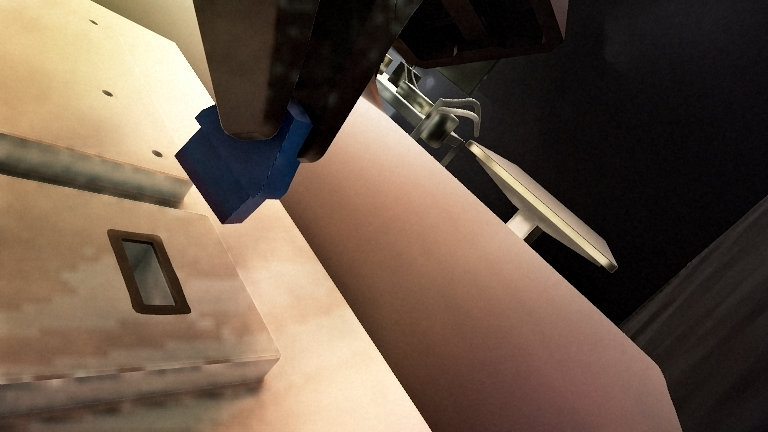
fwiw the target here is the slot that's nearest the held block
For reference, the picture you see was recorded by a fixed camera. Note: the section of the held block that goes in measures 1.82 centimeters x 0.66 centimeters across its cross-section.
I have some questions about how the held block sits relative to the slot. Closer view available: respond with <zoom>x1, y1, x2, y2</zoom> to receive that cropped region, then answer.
<zoom>30, 42, 420, 432</zoom>
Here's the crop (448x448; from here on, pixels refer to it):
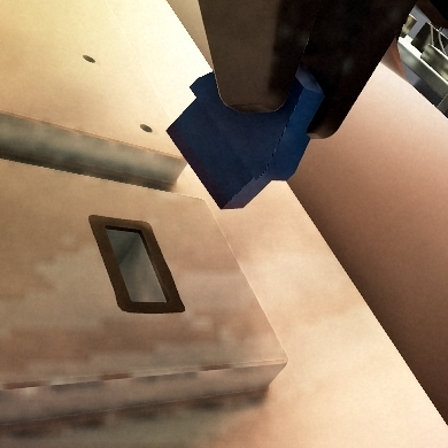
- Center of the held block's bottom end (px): (204, 169)
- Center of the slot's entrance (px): (136, 262)
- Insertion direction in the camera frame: [-0.62, 0.74, 0.28]
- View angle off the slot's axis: 52.9°
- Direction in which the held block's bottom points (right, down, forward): [-0.73, 0.63, 0.26]
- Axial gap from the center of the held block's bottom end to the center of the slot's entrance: 22 mm
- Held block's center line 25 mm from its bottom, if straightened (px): (280, 58)
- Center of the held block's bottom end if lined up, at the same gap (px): (195, 175)
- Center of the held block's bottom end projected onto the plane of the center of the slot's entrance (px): (147, 254)
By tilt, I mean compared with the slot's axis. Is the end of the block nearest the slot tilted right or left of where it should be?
left
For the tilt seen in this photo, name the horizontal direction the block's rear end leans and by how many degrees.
Right, 9.0°
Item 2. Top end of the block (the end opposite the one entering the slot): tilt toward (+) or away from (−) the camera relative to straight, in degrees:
1.7°
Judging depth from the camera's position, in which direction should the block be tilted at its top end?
Away from the camera's position
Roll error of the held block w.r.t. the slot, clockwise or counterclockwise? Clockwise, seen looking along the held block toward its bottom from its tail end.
Counterclockwise
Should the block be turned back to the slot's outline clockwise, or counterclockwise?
clockwise
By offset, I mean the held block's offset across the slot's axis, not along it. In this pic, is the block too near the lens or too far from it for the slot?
Too far
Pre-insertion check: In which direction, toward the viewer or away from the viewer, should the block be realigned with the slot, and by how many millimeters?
Toward the viewer, 4 mm
